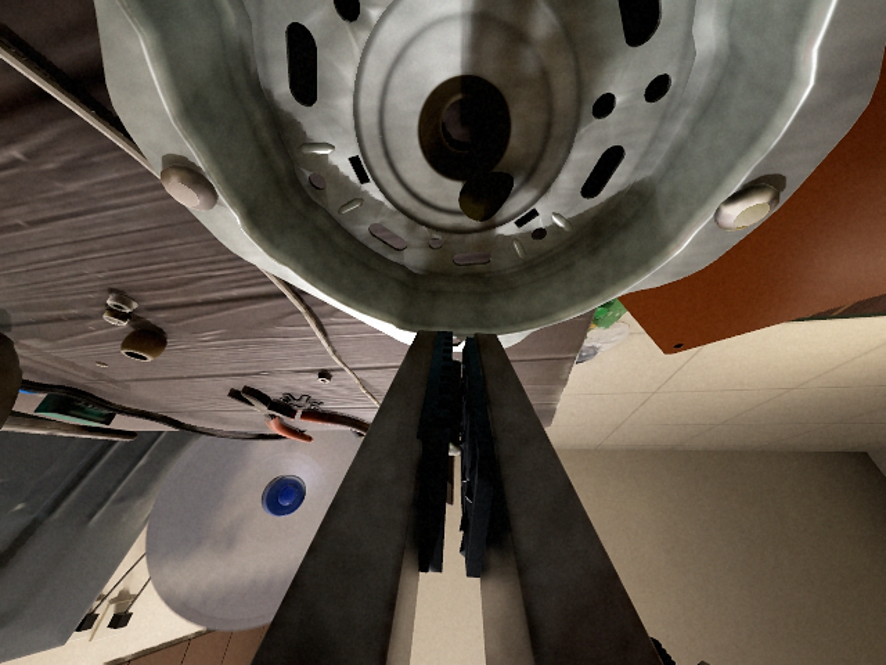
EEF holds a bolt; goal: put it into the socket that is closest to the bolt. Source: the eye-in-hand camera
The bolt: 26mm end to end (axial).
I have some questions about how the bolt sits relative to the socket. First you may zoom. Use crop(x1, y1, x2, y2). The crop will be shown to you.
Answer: crop(350, 270, 540, 460)
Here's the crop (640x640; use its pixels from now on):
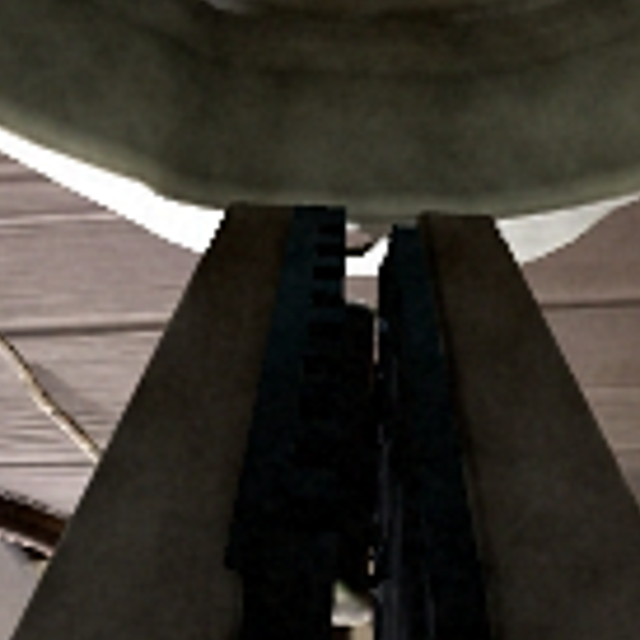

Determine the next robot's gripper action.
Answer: Tilt the bolt's rear end 2° towards the camera, pivoting on its leading end. Shift the bolt 0.30 cm towards the camera. Then slide it straight in.
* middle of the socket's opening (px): [349, 243]
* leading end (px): [353, 305]
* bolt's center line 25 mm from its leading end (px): [341, 603]
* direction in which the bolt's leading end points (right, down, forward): [0.06, -0.85, 0.53]
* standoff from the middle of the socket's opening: 0.47 cm
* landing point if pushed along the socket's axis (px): [354, 260]
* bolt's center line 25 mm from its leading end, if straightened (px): [344, 601]
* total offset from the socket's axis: 0.30 cm
